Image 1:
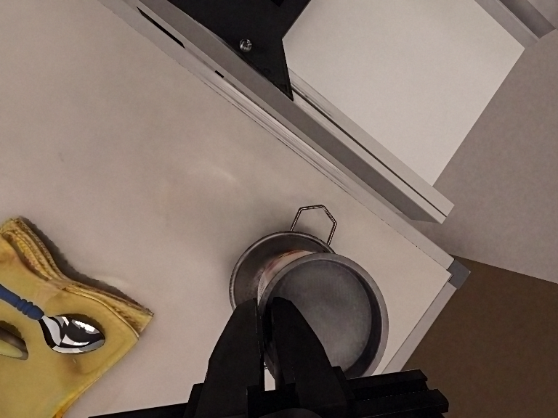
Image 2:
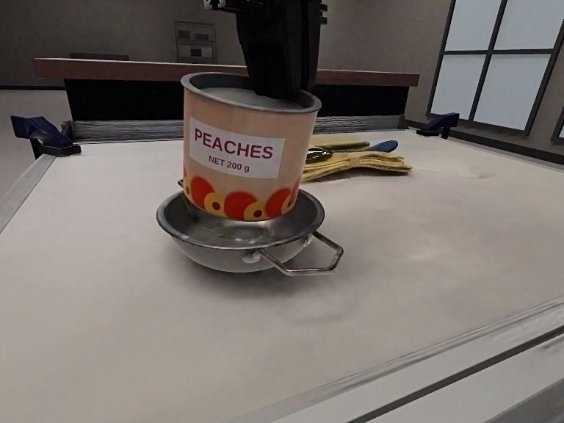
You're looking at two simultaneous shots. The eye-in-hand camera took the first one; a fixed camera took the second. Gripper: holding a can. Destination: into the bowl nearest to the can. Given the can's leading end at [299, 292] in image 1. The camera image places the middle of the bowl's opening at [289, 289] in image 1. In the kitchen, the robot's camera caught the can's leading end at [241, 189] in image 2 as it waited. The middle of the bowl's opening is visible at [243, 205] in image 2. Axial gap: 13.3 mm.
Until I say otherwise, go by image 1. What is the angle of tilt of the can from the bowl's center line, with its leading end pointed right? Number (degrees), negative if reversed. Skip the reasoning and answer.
-6
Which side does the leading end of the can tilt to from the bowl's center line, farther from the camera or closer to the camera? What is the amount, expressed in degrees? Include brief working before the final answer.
Leading end at [299, 292]
50 mm back along its center line: [320, 318]
If it were straight, that would be at [316, 337]
The difference has a component of 15.6 px closer to the camera
At about 1.88 px/mm, that's 15.6 / 1.88 = 8.3 mm
Its rear end leans asin(8.3 / 50) = 10° that way, so its leading end points farther from the camera
Answer: 10° farther
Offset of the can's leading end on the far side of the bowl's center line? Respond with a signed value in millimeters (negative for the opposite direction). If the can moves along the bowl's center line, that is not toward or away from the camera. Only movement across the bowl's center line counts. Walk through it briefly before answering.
Image 1: leading end at [299, 292], bowl at [289, 289]
Image 2: leading end at [241, 189], bowl at [243, 205]
Let g be the gap along the axis, d the offset away from image 1's camera, and s the offset to the right in image 1
s ≈ 6.9 mm
In image 1 it looks 4.2 mm out along the axis: 0.43 g + 0.9 d - 0.04 s = 4.2
In image 2 it looks 9.4 mm out along the axis: 0.91 g + 0.13 d - 0.38 s = 9.4
Solving: g = 13.4 mm, d = -1.4 mm
Answer: -1.4
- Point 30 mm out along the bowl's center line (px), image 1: [294, 309]
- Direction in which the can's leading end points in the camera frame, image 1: [-0.12, 0.16, 0.98]
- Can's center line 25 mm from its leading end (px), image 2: [246, 148]
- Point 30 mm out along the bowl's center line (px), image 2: [242, 157]
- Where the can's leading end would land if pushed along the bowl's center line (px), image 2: [241, 210]
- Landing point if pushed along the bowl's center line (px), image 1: [296, 285]
